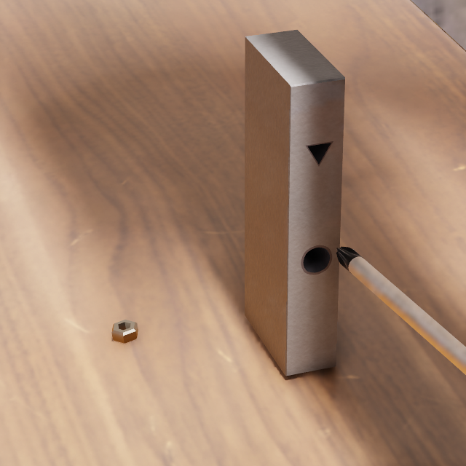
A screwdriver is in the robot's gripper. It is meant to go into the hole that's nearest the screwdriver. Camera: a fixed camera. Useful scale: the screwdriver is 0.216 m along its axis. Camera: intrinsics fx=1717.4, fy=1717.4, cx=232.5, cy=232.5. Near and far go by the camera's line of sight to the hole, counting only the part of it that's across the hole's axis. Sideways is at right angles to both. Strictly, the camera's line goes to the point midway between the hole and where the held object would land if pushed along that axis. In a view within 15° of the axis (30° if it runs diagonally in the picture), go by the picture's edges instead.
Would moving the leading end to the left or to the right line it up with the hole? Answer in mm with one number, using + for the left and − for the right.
7.7

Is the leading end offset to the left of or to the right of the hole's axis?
Right

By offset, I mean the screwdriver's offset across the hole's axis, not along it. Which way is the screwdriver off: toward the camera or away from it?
Toward the camera, 4.7 mm.

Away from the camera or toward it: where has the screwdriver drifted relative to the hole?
Toward it

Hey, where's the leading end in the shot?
(339,250)

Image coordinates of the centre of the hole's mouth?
(316,260)

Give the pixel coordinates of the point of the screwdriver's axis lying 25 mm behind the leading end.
(379,285)

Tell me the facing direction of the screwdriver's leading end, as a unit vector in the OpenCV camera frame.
[-0.44, -0.42, 0.79]

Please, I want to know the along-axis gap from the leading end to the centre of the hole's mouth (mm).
9.8

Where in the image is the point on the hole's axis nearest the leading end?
(327,274)
